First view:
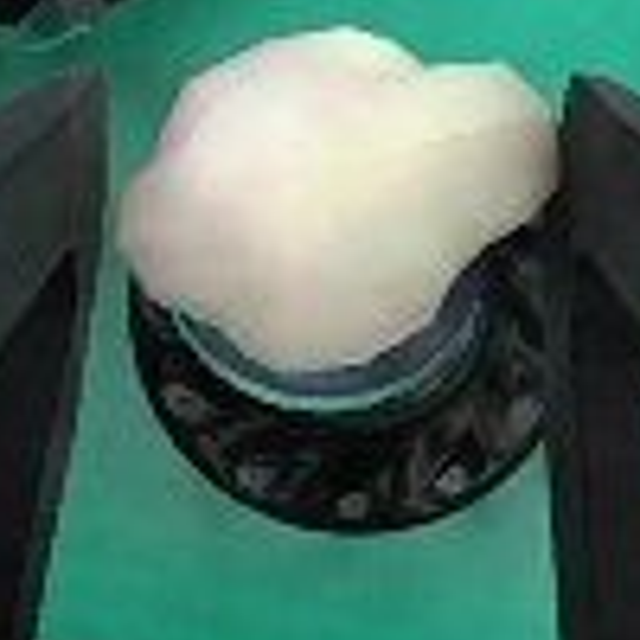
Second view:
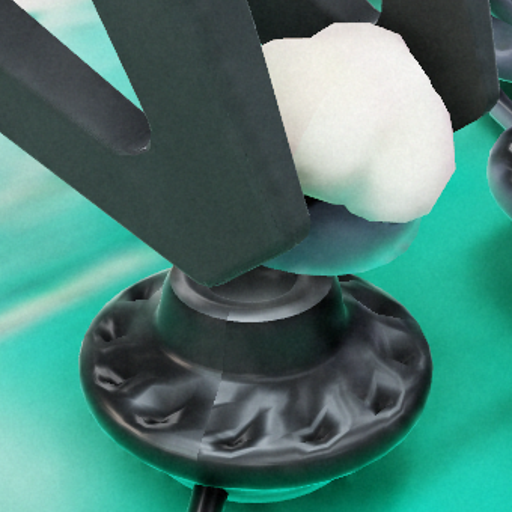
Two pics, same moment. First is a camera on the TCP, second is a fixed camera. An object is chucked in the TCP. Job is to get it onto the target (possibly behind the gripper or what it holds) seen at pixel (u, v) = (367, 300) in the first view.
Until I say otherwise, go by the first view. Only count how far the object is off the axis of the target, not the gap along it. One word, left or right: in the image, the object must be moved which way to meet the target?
right
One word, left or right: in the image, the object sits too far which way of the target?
left
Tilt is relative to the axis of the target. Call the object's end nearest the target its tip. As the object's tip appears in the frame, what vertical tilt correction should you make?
Tip tilted up
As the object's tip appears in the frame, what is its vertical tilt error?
Tip tilted down
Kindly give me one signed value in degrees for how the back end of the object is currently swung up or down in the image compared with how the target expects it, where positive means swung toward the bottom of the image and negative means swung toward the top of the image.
-11°
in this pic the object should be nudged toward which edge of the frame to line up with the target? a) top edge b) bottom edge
b
